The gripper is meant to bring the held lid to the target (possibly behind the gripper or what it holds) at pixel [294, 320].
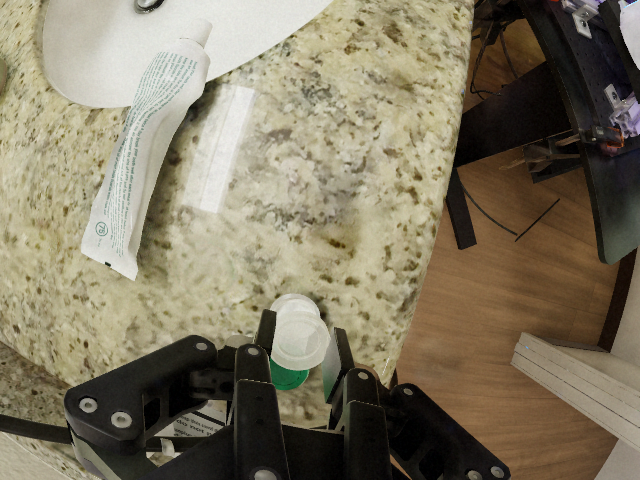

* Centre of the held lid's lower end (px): [298, 337]
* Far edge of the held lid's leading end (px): [297, 362]
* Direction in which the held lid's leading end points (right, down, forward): [-0.07, -0.23, 0.97]
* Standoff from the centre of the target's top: 31.2 mm
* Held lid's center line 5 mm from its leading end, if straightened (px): [298, 340]
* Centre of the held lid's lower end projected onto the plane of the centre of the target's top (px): [299, 319]
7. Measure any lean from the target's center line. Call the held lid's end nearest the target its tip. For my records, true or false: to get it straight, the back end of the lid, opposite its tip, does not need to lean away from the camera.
True
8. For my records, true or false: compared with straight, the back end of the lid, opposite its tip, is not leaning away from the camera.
False
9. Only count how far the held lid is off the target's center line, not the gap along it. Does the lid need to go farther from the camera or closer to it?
Farther from the camera, by 1.1 mm.
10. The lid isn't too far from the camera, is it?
No, it isn't.
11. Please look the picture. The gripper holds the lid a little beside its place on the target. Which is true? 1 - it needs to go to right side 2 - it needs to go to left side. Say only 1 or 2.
2
